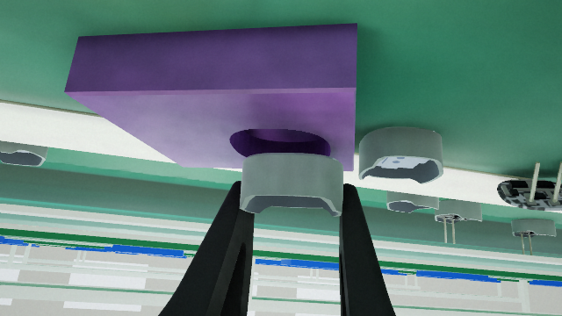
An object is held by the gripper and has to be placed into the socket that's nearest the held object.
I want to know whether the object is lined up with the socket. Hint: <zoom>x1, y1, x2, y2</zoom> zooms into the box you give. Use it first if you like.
<zoom>180, 40, 440, 300</zoom>
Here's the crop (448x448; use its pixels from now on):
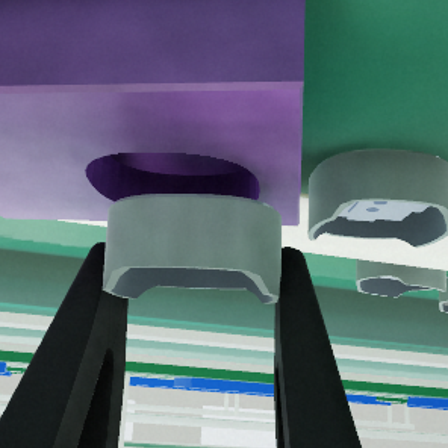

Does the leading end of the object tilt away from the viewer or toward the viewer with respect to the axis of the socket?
Toward

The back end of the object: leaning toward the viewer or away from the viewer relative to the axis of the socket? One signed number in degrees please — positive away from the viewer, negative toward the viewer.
3.5

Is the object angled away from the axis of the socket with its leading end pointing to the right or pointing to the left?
Left

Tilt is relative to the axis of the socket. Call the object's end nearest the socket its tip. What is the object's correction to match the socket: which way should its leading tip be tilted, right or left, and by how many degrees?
Right, 1.7 degrees

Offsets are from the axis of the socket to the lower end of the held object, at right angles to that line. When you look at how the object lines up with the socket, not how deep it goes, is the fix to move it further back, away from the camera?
Yes

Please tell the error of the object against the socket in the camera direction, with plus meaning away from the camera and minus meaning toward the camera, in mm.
-2.0 mm

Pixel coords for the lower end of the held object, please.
[196, 215]

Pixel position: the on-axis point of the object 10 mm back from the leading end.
[193, 282]

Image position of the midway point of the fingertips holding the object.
[198, 260]

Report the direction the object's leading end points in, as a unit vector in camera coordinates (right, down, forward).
[0.05, -0.97, 0.22]

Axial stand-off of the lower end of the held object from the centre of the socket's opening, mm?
4.8 mm

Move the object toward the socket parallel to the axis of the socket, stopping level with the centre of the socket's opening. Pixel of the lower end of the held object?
[198, 185]
